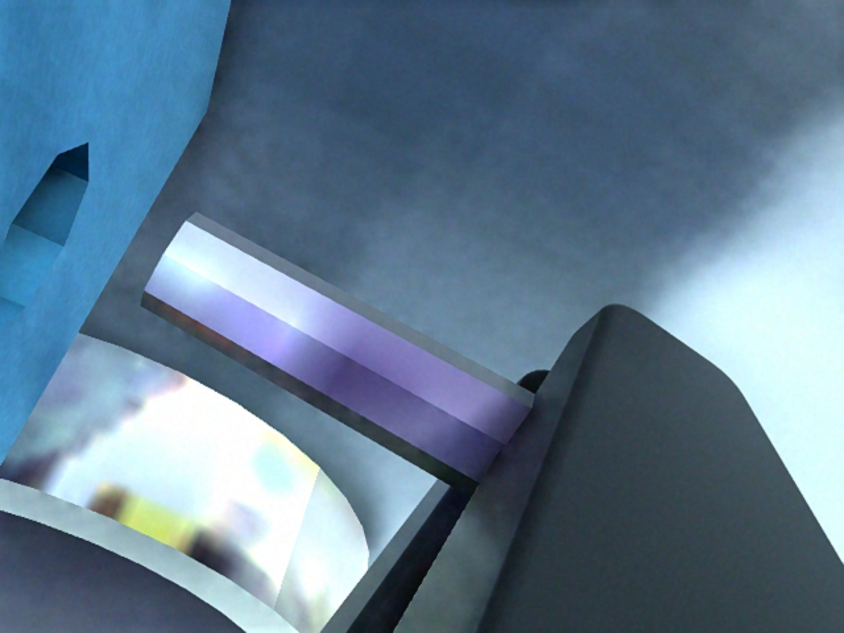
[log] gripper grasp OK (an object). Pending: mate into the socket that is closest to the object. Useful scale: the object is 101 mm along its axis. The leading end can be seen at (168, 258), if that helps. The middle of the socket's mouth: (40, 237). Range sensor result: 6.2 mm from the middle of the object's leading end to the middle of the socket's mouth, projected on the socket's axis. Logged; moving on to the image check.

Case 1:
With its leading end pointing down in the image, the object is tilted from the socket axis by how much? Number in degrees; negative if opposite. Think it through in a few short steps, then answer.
Leading end at (168, 258)
20 mm back along its center line: (472, 428)
If it were straight, that would be at (485, 402)
The difference has a component of 28.4 px down in the image
At about 16.77 px/mm, that's 28.4 / 16.77 = 1.7 mm
Its tail end leans asin(1.7 / 20) = 5° that way, so its leading end points up in the image
Answer: -5
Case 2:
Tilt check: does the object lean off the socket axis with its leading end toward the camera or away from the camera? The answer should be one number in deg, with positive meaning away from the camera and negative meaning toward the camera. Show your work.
Leading end at (168, 258)
20 mm back along its center line: (472, 428)
If it were straight, that would be at (485, 402)
The difference has a component of 0.1 px away from the camera
At about 5.18 px/mm, that's 0.1 / 5.18 = 0.0 mm
Its tail end leans asin(0.0 / 20) = 0° that way
Answer: 0
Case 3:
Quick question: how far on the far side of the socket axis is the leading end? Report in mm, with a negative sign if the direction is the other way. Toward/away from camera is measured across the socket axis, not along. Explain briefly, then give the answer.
Leading end at (168, 258), socket at (40, 237)
Gap along the axis ≈ 6.2 mm
Pushed straight in, it lands at (57, 207)
Its miss has a component of 2.0 px away from the camera
Scale that way ≈ 4.99 px/mm
Offset = 2.0 / 4.99 = 0.4 mm
Answer: 0.4
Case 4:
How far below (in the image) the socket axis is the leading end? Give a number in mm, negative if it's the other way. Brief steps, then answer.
Leading end at (168, 258), socket at (40, 237)
Gap along the axis ≈ 6.2 mm
Pushed straight in, it lands at (57, 207)
Its miss has a component of 33.7 px up in the image
Scale that way ≈ 18.89 px/mm
Offset = 33.7 / 18.89 = 1.8 mm
Answer: -1.8
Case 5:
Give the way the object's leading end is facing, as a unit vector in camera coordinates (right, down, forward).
[-0.85, -0.49, -0.19]
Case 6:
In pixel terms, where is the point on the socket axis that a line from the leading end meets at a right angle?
(153, 287)
